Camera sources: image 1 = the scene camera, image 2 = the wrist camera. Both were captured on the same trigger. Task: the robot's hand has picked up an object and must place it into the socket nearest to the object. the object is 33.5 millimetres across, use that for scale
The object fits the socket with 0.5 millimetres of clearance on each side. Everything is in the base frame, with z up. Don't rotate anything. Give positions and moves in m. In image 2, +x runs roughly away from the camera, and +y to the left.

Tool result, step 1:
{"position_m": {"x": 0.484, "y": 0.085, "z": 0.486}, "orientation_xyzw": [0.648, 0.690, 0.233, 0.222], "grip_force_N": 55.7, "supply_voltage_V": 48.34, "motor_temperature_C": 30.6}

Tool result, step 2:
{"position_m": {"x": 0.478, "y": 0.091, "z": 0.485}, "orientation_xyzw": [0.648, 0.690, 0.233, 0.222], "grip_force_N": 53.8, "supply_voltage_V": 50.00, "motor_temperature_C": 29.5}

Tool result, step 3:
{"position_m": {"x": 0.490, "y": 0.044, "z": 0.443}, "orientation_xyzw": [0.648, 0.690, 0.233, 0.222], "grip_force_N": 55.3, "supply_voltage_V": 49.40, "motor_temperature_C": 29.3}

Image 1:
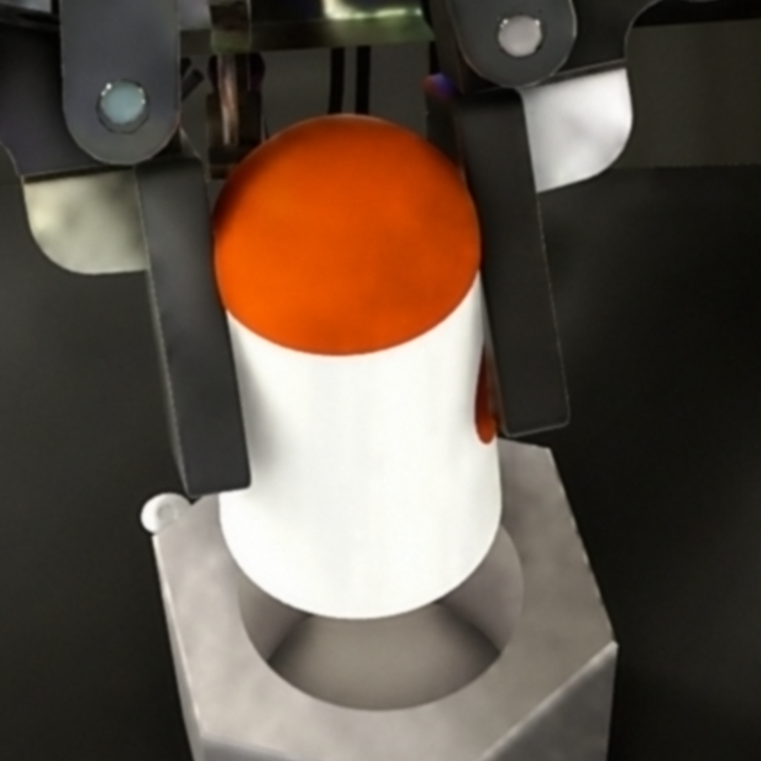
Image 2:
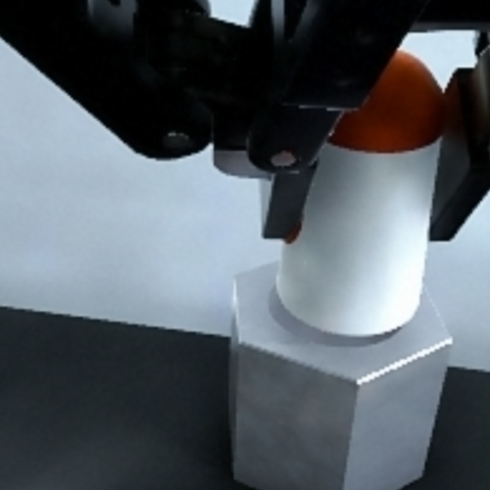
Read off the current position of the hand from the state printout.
{"x": 0.490, "y": 0.044, "z": 0.443}
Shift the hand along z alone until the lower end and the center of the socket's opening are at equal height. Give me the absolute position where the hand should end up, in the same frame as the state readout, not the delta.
{"x": 0.490, "y": 0.044, "z": 0.435}
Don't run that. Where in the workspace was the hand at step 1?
{"x": 0.484, "y": 0.085, "z": 0.486}
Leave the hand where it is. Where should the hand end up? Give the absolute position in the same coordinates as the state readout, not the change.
{"x": 0.490, "y": 0.044, "z": 0.443}
